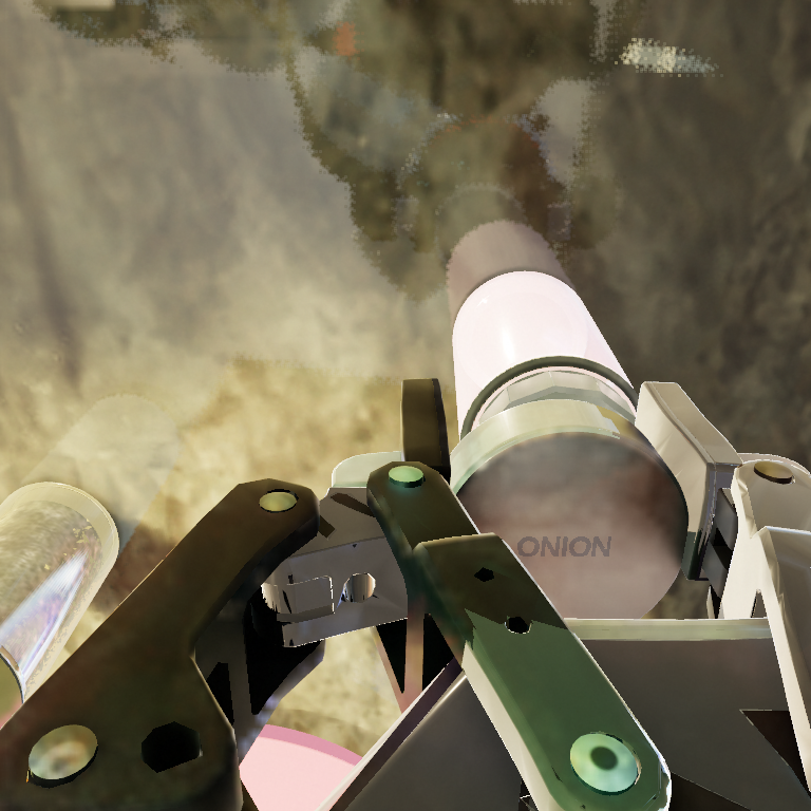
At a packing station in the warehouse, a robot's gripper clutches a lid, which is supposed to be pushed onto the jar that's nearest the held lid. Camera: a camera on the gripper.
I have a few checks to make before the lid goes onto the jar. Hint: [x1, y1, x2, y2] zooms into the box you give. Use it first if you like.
[300, 290, 750, 740]
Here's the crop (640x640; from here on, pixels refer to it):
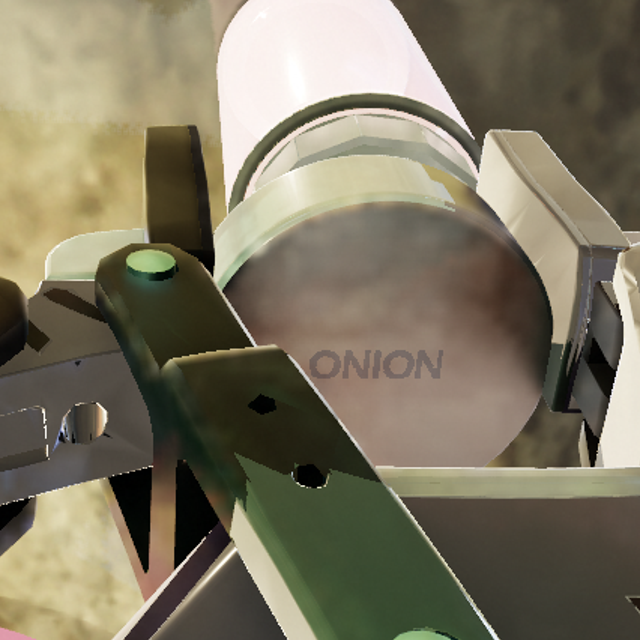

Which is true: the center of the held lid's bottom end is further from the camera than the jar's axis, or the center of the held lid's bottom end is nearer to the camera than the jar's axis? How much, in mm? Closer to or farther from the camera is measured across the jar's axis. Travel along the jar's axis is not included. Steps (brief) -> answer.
Leading end at (354, 310), jar at (371, 249)
Gap along the axis ≈ 28.8 mm
Pushed straight on, it lands at (329, 214)
Its miss has a component of 44.9 px nearer to the camera
Scale that way ≈ 5.9 px/mm
Offset = 44.9 / 5.9 = 7.6 mm
Answer: Nearer, 7.6 mm
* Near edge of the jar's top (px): (341, 140)
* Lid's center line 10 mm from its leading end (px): (370, 351)
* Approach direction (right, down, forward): [0.03, -0.39, 0.92]
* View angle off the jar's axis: 28 degrees
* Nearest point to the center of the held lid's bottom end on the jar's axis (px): (403, 350)
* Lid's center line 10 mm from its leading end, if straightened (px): (365, 352)
